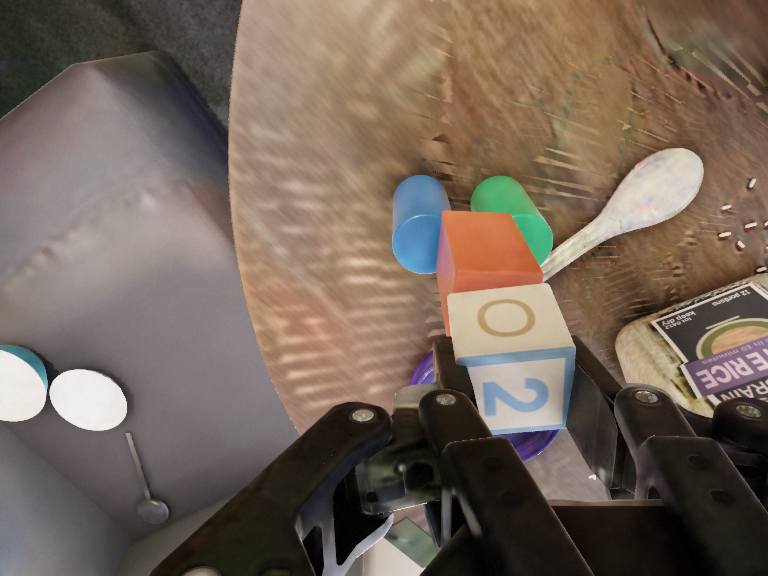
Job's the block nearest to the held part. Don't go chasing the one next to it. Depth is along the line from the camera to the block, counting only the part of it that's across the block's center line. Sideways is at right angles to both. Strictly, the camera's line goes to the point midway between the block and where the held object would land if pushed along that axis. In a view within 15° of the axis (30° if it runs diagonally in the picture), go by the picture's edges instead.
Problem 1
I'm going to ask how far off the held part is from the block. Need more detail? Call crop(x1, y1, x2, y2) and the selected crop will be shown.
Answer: crop(360, 190, 590, 420)
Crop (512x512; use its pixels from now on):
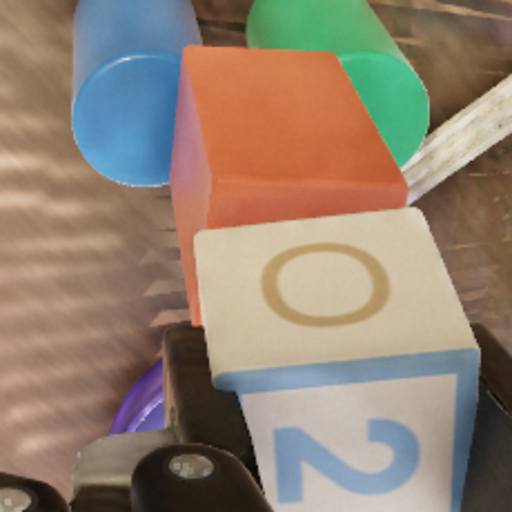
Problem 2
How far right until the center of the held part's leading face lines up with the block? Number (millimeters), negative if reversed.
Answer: 0
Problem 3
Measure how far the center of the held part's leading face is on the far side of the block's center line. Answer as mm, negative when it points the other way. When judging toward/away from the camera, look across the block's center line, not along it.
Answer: -3
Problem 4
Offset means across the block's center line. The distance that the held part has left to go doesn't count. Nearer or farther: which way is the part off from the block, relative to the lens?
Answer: Nearer
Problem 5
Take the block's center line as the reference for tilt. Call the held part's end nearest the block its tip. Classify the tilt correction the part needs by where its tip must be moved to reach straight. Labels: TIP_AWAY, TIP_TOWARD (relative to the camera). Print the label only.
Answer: TIP_AWAY
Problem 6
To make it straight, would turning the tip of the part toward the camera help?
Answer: No
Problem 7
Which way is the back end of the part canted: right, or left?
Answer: It's canted left.
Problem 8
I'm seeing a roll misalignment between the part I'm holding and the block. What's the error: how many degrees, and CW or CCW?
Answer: 11.0° CCW
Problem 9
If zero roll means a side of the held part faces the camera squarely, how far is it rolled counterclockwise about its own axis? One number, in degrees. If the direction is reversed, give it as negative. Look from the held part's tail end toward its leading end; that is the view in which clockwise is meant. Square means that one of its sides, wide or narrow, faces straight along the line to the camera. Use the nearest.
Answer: -9.3
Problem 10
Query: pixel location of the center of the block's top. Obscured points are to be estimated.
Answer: (299, 268)
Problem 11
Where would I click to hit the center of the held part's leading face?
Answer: (309, 303)
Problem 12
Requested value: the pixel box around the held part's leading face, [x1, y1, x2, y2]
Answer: [192, 202, 421, 394]
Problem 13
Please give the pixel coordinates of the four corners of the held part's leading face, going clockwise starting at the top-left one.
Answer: (192, 227), (421, 202), (417, 374), (209, 394)
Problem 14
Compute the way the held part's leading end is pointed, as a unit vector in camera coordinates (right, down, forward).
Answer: [0.02, -0.56, 0.83]
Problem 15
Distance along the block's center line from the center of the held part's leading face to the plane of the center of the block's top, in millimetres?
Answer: 15 mm
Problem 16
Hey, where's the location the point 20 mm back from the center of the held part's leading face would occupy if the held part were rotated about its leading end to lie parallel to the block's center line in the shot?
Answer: (335, 385)
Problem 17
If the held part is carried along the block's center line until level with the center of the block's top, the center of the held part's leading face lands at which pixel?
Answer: (292, 252)
